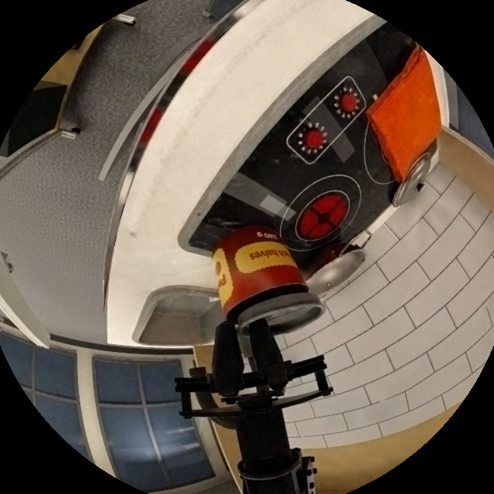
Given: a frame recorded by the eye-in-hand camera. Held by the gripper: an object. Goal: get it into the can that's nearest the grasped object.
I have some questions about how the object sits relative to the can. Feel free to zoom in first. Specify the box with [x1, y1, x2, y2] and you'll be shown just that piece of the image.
[170, 230, 350, 410]
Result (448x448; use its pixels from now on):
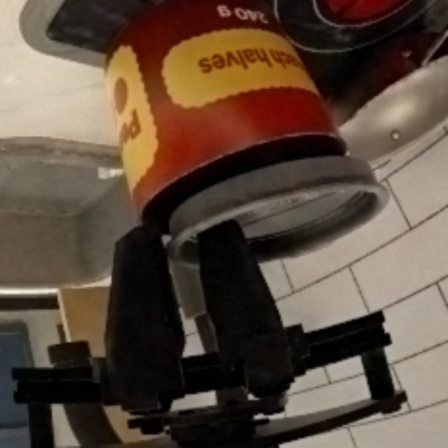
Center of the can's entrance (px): [245, 193]
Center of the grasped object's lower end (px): [273, 204]
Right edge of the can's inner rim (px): [343, 151]
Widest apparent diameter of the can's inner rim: 215 px
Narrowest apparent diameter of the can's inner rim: 69 px
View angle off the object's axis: 72 degrees
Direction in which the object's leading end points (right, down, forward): [-0.16, -0.74, 0.65]
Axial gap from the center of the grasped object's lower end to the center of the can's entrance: 5.4 mm
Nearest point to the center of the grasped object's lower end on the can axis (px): [252, 209]
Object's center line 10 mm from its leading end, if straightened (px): [285, 234]
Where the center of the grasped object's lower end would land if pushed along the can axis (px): [266, 188]

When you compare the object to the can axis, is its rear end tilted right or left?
Left

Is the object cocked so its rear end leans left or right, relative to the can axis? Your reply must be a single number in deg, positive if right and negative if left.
-7

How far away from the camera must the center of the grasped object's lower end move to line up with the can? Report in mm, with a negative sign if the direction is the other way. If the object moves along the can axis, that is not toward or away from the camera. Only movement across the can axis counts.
-3.2

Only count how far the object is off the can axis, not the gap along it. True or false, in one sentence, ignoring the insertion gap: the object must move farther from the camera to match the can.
False, it must not move farther from the camera.

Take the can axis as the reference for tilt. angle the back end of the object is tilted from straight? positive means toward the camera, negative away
+2°
